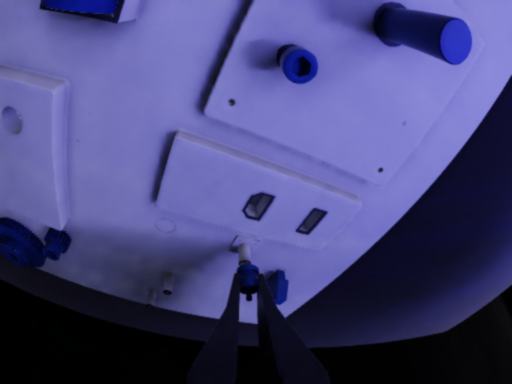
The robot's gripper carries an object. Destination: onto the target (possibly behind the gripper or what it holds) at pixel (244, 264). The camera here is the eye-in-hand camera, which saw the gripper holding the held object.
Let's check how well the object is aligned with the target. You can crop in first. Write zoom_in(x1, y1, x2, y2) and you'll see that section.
zoom_in(200, 230, 300, 330)
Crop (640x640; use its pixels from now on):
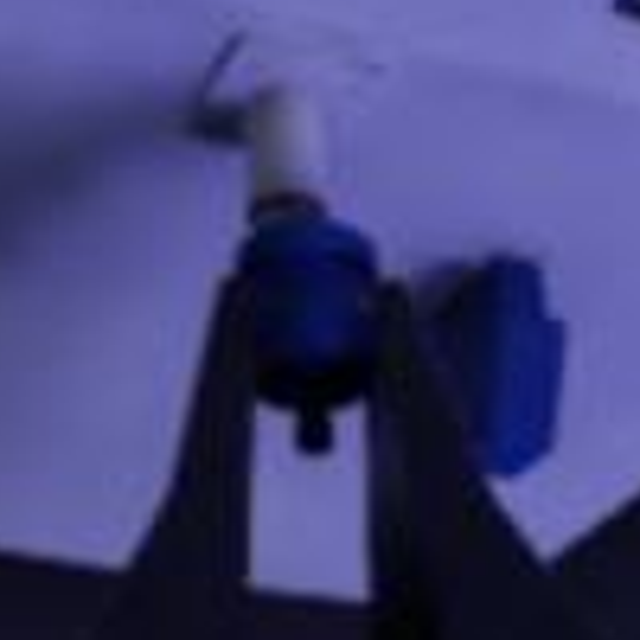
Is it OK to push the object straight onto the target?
Not yet. Move the object 2 mm left and 4 mm away from the camera. Then push it straight on.
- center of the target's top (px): [286, 218]
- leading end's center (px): [305, 255]
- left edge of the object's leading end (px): [232, 257]
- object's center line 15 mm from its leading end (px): [309, 384]
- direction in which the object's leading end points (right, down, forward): [-0.05, -0.64, 0.77]
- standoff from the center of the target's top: 7 mm
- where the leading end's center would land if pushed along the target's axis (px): [302, 197]
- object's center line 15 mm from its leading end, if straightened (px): [311, 385]
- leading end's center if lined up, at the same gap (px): [288, 275]
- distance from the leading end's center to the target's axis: 4 mm
